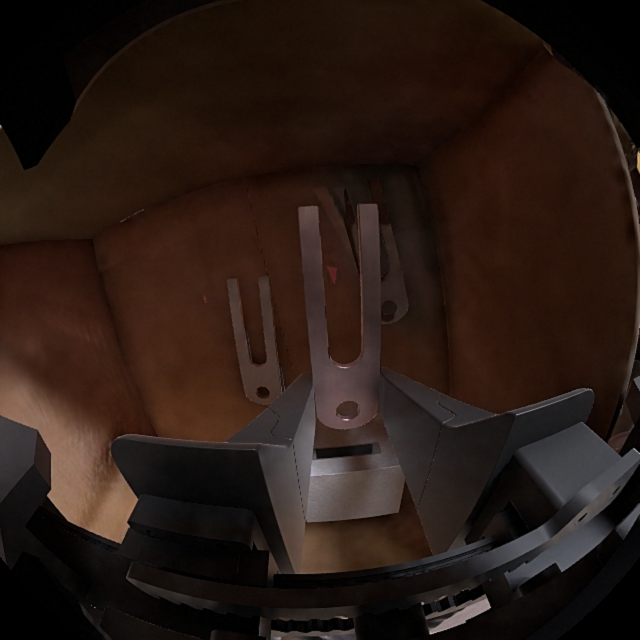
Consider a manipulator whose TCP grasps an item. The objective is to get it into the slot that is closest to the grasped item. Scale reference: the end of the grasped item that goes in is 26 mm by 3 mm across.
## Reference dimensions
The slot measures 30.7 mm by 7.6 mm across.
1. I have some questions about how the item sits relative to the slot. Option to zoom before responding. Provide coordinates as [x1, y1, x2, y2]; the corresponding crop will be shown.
[170, 220, 550, 600]
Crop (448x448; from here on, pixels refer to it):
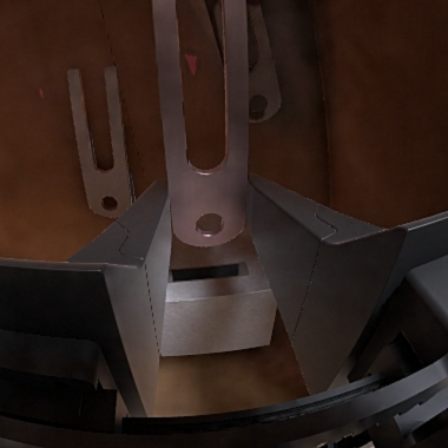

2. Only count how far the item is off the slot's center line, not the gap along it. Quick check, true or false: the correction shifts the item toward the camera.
False

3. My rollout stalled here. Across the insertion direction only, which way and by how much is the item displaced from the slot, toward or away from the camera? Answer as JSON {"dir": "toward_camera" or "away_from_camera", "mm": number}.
{"dir": "toward_camera", "mm": 13.4}

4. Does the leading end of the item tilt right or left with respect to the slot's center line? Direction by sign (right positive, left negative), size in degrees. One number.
-1

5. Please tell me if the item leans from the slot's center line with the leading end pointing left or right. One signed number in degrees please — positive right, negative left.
-1

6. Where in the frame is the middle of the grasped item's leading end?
[209, 244]

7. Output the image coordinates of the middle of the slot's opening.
[205, 273]

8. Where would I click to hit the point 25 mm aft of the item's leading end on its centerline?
[207, 184]

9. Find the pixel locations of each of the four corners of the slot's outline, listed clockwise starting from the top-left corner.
[170, 270], [238, 263], [241, 274], [171, 281]

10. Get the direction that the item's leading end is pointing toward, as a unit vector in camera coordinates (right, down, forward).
[0.07, 0.95, 0.29]

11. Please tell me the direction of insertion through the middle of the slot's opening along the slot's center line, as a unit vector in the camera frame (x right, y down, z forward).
[0.08, 0.96, 0.28]

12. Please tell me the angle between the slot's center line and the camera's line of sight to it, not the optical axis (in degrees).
46

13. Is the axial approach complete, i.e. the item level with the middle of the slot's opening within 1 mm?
No

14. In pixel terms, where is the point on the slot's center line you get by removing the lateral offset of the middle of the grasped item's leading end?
[203, 223]
